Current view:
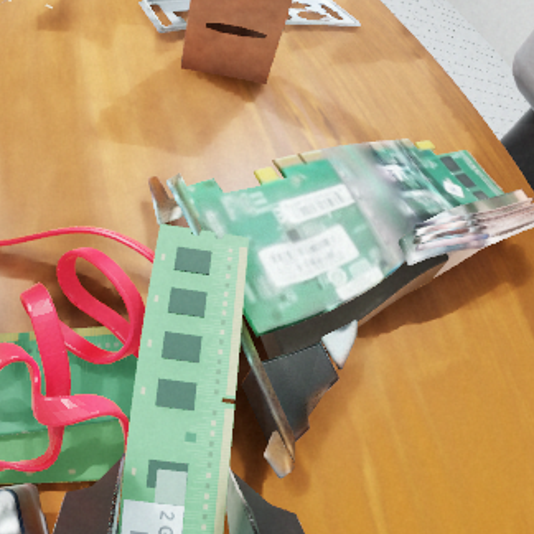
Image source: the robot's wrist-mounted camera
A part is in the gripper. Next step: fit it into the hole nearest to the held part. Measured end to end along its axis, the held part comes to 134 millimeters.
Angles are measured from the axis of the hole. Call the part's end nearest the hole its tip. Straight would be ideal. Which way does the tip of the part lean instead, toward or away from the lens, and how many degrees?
Toward the lens, 5°
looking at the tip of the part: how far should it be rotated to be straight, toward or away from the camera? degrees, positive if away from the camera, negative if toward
+5°
